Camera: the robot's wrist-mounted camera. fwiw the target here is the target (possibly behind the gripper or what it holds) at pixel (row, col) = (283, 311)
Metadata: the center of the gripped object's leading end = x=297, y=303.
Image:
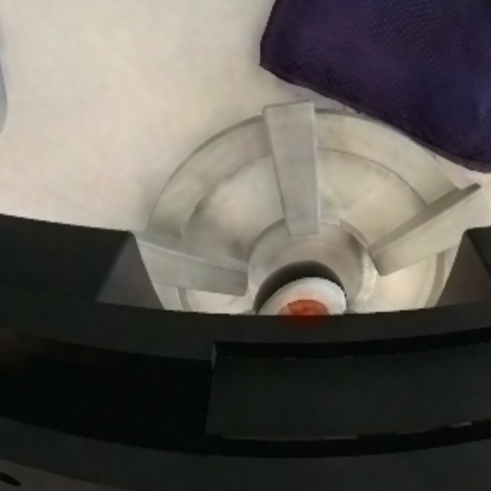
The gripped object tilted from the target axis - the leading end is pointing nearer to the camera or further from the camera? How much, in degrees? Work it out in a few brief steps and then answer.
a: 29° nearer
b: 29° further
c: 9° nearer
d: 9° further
If it were straight, the gripped object would be seen about 27° from end-on
It's seen about 18° from end-on
Its back end leans 27 - 18 = 9° nearer to the camera, so its leading end points further from the camera
=> d
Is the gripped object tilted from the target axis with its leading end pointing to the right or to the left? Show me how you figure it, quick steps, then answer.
Leading end at x=297, y=303
10 mm back along its center line: x=299, y=312
If it were straight, that would be at x=297, y=316
The difference has a component of 2.4 px to the right
At about 3.13 px/mm, that's 2.4 / 3.13 = 0.8 mm
Its back end leans asin(0.8 / 10) = 5° that way, so its leading end points to the left
=> Left
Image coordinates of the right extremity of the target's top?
x=359, y=277
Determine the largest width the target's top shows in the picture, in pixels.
95
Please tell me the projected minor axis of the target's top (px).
82
